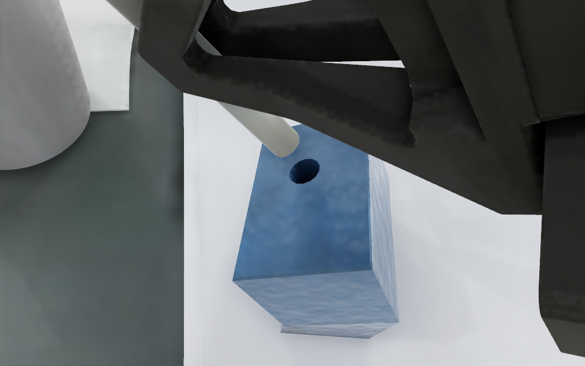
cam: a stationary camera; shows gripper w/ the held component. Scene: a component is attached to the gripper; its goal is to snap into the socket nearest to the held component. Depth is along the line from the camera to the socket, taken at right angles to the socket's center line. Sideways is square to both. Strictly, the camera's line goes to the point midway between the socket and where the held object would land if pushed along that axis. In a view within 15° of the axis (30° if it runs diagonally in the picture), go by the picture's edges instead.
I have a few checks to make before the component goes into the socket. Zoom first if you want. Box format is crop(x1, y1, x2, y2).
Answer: crop(220, 60, 360, 200)
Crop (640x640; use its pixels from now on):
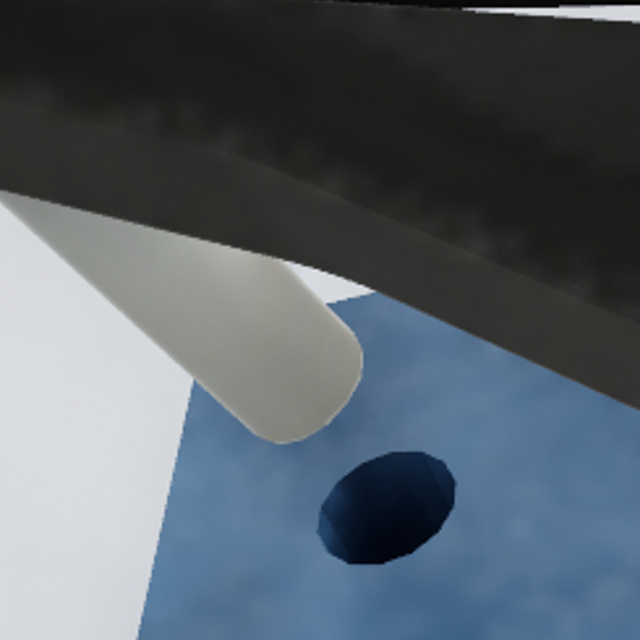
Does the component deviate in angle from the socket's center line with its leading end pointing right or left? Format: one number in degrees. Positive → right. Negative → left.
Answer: 13.6
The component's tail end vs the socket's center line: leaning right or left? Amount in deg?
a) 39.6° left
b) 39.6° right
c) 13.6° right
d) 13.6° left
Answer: d
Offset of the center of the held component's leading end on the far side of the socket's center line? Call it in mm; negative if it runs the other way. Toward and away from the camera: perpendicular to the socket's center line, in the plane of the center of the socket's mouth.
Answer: 2.6
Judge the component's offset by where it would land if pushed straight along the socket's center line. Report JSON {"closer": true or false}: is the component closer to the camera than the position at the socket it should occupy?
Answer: {"closer": false}
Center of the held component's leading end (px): [312, 391]
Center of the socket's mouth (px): [385, 506]
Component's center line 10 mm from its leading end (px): [214, 297]
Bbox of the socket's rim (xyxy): [317, 451, 455, 565]
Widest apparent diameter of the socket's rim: 147 px
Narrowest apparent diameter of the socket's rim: 101 px
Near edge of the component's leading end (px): [331, 428]
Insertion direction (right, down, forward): [0.38, 0.61, 0.70]
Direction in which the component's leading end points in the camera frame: [0.59, 0.52, 0.62]
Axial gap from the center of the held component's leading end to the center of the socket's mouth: 9.8 mm
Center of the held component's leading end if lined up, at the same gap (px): [331, 410]
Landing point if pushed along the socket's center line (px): [367, 487]
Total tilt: 14.2°
